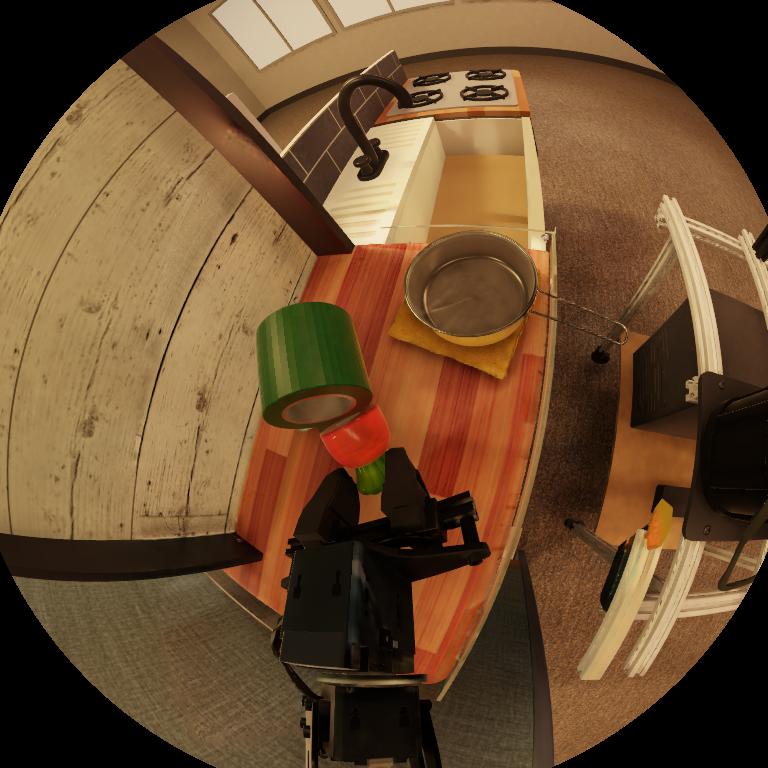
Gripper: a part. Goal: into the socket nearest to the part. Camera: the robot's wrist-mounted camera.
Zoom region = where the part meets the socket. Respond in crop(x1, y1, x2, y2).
crop(250, 360, 420, 530)
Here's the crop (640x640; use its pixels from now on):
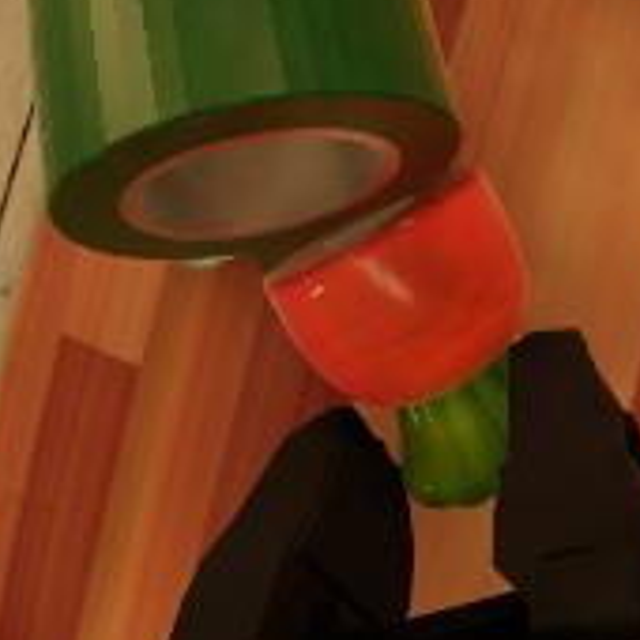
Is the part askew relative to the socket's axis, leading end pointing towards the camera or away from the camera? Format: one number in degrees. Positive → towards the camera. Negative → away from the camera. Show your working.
If it were straight, the part would be seen about 73° from end-on
It's seen about 96° from end-on
Its tail end leans 96 - 73 = 23° away from the camera, so its leading end points towards the camera
Answer: 23
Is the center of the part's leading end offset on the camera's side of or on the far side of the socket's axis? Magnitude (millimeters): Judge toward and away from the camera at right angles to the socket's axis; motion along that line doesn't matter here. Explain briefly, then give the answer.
Leading end at (366, 223), socket at (258, 190)
Gap along the axis ≈ 8.4 mm
Pushed straight in, it lands at (353, 170)
Its miss has a component of 0.8 px away from the camera
Scale that way ≈ 2.25 px/mm
Offset = 0.8 / 2.25 = 0.4 mm
Answer: 0.4 mm to the far side
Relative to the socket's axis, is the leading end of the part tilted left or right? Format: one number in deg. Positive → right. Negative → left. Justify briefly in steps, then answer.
Leading end at (366, 223)
30 mm back along its center line: (463, 394)
If it were straight, that would be at (415, 420)
The difference has a component of 57.8 px right
At about 6.81 px/mm, that's 57.8 / 6.81 = 8.5 mm
Its tail end leans asin(8.5 / 30) = 16° that way, so its leading end points left
Answer: -16
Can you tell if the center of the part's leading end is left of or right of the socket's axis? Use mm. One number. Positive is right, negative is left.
14.6
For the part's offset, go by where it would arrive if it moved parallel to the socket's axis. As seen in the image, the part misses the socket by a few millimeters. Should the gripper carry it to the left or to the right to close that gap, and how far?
To the left, 14.6 mm
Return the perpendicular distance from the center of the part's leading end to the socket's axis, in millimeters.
14.6
